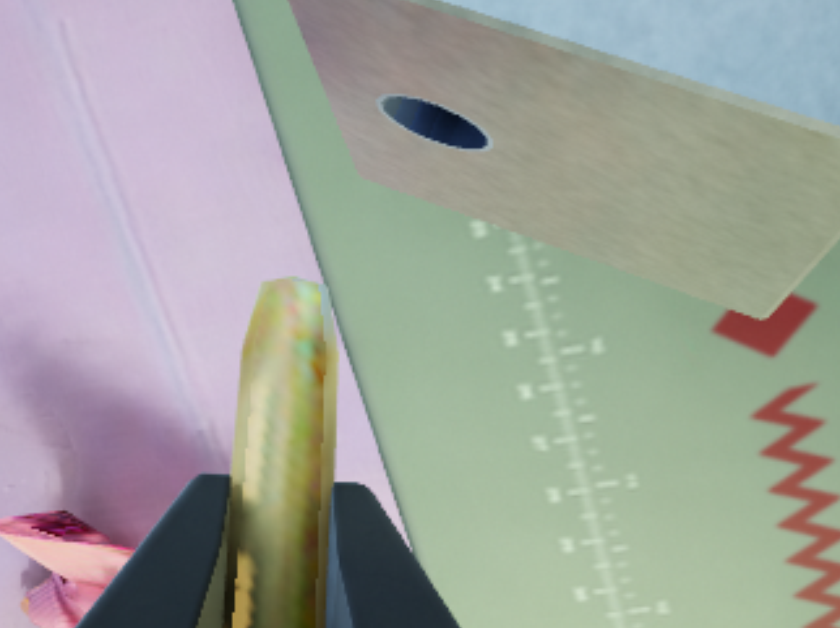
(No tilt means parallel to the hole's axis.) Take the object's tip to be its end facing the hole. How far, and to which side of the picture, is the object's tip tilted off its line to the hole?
19° to the left
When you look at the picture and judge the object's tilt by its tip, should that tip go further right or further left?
The tip should go further right.
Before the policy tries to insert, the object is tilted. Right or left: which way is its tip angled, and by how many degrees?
Left, 19 degrees
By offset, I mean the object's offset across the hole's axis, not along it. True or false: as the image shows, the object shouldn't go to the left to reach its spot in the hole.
True
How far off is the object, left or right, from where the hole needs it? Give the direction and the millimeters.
6 mm left
